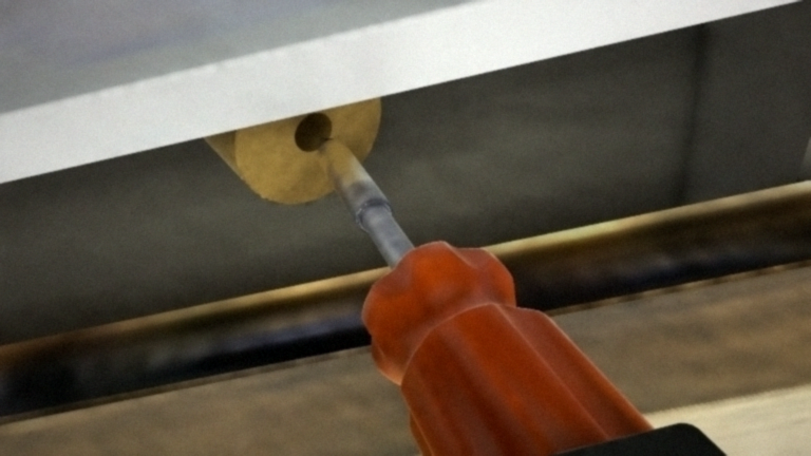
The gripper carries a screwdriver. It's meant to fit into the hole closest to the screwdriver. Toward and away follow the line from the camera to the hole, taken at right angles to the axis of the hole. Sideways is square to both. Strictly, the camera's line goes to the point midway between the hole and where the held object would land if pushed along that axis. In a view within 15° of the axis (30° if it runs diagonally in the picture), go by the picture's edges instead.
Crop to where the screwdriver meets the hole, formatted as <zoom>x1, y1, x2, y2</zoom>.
<zoom>260, 60, 410, 210</zoom>
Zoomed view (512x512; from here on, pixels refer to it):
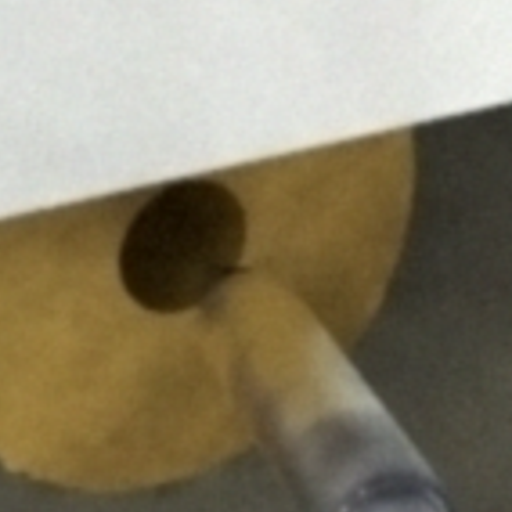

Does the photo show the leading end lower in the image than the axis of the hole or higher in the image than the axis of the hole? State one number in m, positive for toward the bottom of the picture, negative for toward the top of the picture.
0.0000

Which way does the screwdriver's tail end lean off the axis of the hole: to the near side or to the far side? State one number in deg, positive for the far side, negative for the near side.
-22

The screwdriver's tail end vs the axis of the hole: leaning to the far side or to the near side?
Near side

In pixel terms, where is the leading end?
[219, 277]

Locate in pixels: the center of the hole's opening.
[183, 247]

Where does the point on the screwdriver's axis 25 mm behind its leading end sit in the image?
[280, 366]

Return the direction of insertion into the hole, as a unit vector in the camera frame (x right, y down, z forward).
[-0.60, -0.52, 0.61]

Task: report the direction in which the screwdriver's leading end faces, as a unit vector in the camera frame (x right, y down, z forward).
[-0.31, -0.41, 0.86]

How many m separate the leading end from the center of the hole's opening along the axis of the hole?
0.0061 m

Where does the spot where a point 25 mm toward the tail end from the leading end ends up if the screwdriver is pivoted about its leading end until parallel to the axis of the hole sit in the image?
[367, 403]

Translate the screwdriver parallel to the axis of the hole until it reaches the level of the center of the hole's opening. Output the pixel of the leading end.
[186, 250]

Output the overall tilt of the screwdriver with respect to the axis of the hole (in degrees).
23

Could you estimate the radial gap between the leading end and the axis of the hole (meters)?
0.0005
